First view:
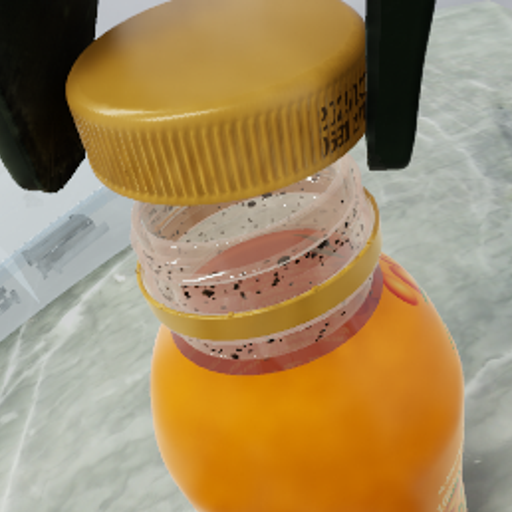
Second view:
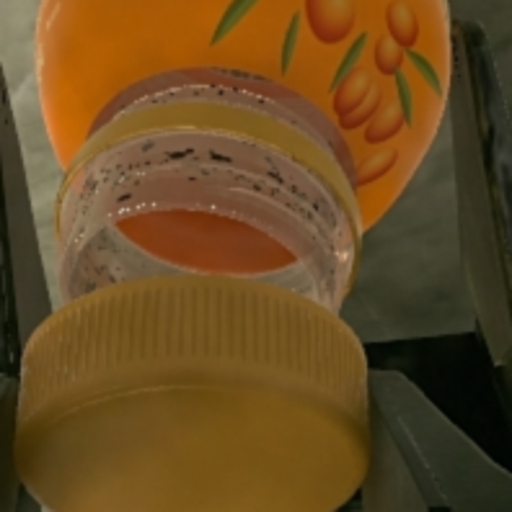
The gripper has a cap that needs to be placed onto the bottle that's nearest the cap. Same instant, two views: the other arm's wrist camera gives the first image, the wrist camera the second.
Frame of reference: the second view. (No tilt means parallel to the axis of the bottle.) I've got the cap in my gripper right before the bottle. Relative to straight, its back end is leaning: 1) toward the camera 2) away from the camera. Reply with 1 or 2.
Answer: 2
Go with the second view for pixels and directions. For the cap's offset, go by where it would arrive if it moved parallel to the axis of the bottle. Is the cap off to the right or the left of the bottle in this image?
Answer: The right
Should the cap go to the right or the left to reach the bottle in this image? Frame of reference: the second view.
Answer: The left
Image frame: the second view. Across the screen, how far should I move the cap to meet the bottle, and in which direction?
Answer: 1.9 mm to the left
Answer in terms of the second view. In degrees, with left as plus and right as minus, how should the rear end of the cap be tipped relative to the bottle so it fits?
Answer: +8°
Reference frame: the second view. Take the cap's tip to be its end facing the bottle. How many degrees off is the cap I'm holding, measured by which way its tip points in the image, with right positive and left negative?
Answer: -8°
